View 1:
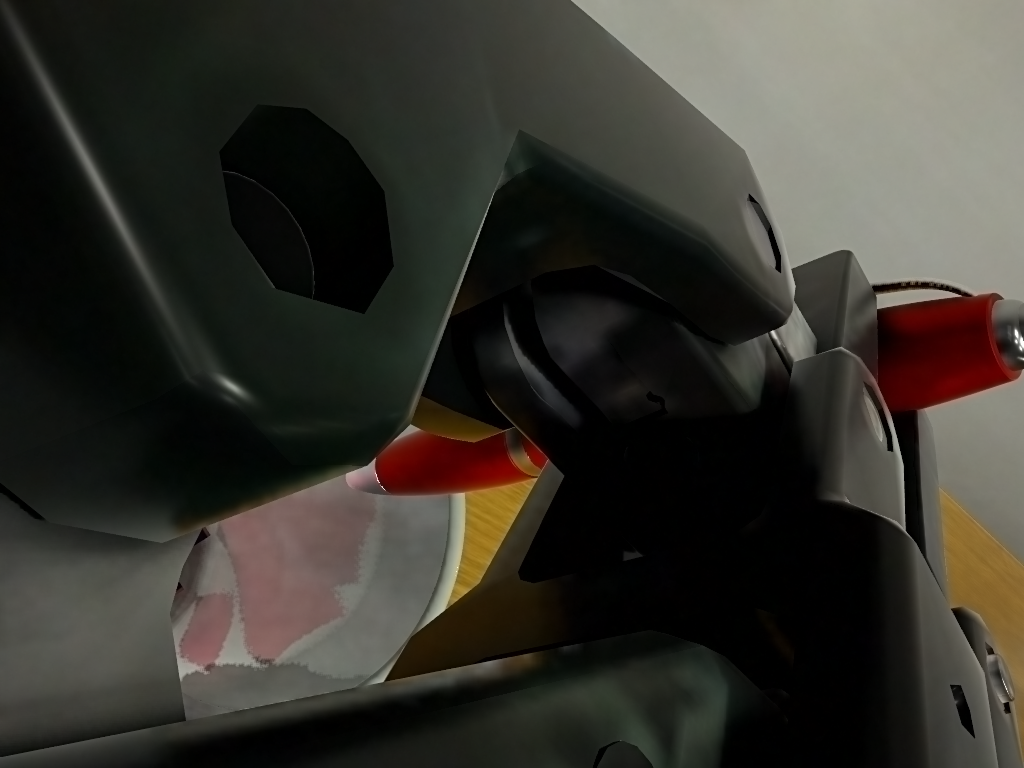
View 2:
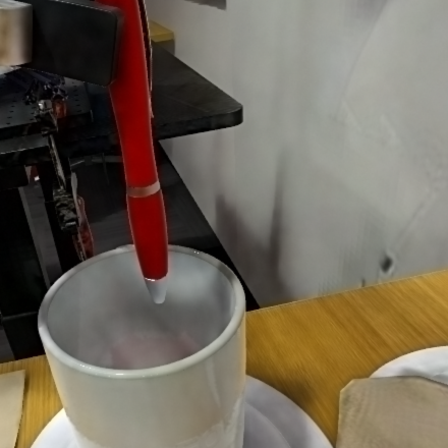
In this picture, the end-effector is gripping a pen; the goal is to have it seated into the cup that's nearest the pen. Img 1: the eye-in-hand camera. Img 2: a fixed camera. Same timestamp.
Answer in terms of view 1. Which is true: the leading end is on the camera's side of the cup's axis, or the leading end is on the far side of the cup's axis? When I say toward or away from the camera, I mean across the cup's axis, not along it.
Far side
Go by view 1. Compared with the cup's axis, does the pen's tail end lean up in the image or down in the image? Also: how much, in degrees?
0.9° down
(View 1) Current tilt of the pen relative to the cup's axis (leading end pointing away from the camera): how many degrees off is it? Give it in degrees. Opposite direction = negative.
-0.2
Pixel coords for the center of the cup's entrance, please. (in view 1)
(292, 491)
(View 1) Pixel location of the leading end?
(353, 478)
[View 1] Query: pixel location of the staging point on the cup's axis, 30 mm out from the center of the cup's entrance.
(381, 469)
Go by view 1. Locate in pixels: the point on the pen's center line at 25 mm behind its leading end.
(431, 461)
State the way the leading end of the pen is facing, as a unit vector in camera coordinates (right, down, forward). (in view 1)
[-0.68, 0.19, 0.71]
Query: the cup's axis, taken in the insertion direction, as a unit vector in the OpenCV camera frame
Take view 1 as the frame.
[-0.68, 0.21, 0.71]
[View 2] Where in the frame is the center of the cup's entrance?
(139, 298)
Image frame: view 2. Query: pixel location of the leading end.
(159, 301)
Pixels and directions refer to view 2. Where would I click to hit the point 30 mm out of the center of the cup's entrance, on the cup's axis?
(130, 238)
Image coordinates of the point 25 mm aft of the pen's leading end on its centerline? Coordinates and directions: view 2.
(152, 250)
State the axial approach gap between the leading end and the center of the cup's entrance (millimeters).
3.8
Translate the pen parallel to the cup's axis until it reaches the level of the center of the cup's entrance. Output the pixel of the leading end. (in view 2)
(160, 308)
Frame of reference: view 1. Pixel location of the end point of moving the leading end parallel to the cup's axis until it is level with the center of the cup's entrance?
(343, 480)
